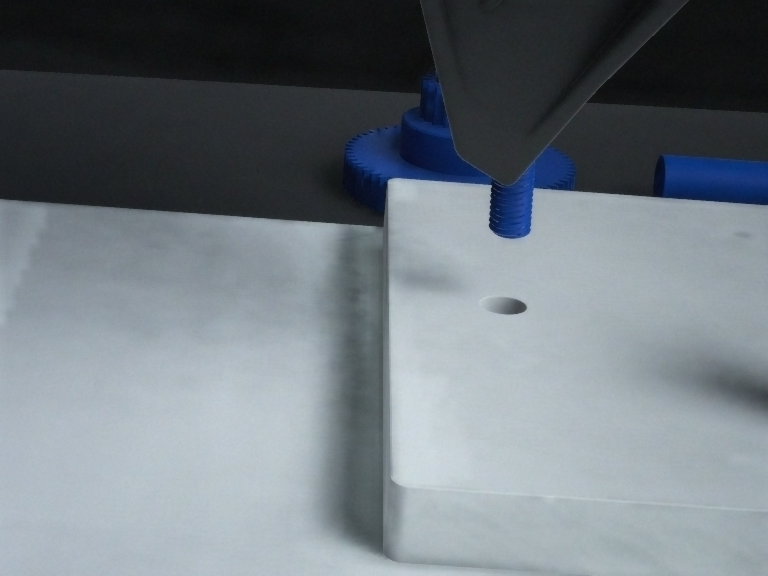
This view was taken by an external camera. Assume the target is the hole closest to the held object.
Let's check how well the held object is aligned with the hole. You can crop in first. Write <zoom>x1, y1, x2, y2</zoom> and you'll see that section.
<zoom>430, 120, 670, 360</zoom>
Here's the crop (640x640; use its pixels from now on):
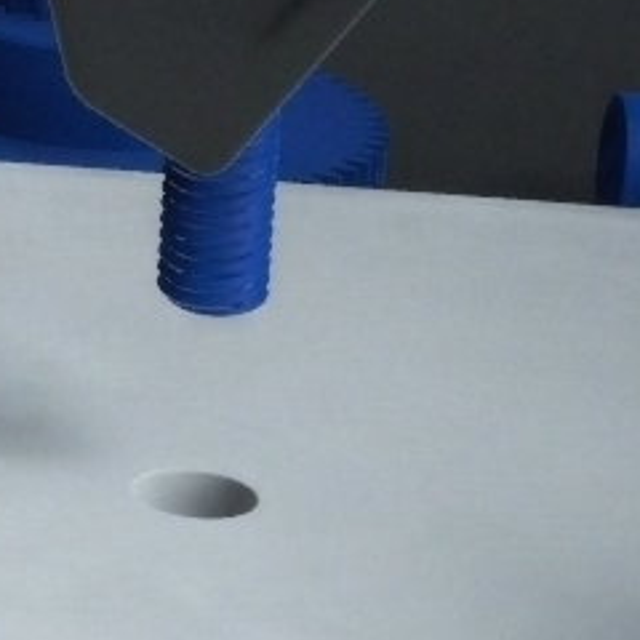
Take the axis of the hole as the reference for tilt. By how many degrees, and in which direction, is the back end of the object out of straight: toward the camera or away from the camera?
10°, toward the camera
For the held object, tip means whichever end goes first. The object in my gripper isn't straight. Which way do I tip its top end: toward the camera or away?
Away from the camera.
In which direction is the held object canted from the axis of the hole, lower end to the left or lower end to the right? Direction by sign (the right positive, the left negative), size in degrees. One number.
2
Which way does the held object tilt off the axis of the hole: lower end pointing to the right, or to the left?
right
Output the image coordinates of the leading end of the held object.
(212, 290)
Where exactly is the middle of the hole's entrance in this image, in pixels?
(195, 492)
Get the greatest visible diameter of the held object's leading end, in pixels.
113 px
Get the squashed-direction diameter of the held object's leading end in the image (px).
55 px
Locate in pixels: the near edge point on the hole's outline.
(192, 516)
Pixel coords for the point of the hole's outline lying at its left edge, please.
(134, 485)
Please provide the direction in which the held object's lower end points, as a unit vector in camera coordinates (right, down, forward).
[-0.01, 0.85, 0.53]
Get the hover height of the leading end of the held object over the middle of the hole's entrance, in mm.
16 mm
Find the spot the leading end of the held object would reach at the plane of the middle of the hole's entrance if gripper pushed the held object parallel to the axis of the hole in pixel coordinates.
(189, 492)
